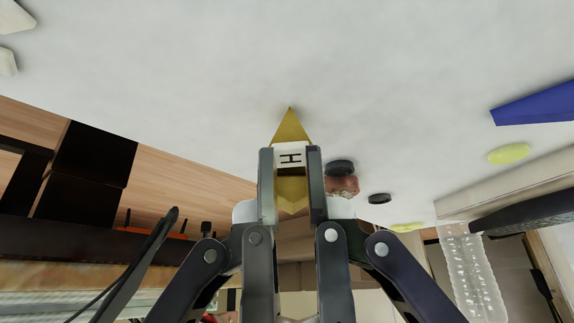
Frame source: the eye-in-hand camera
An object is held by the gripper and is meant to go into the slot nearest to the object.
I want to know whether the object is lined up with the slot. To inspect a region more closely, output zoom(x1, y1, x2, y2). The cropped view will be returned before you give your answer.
zoom(230, 110, 330, 210)
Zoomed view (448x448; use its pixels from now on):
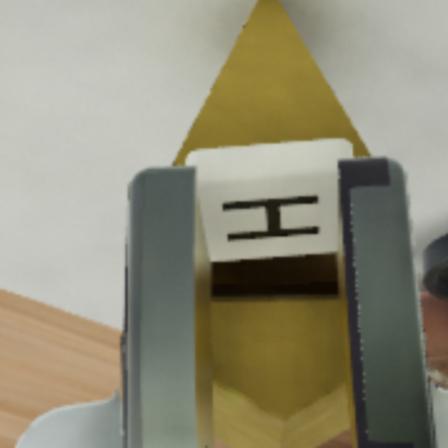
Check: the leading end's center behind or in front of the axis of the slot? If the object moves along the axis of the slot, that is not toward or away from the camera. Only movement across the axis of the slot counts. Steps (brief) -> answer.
Leading end at [276, 243], slot at [278, 272]
Gap along the axis ≈ 16.1 mm
Pushed straight in, it lands at [271, 295]
Its miss has a component of 23.6 px toward the viewer
Scale that way ≈ 6.63 px/mm
Offset = 23.6 / 6.63 = 3.6 mm
=> In front
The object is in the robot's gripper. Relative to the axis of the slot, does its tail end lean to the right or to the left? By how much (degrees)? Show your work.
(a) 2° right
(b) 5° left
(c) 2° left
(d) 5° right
Leading end at [276, 243]
10 mm back along its center line: [272, 200]
If it were straight, that would be at [280, 204]
The difference has a component of 7.5 px to the left
At about 8.52 px/mm, that's 7.5 / 8.52 = 0.9 mm
Its tail end leans asin(0.9 / 10) = 5° that way, so its leading end points to the right
=> b
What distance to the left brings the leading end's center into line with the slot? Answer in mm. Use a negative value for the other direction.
-0.6
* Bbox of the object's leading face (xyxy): [201, 220, 353, 265]
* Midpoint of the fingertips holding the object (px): [272, 194]
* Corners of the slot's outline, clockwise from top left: [202, 250], [352, 249], [355, 294], [202, 296]
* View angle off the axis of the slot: 25°
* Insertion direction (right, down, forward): [-0.02, 0.45, 0.89]
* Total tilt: 6°
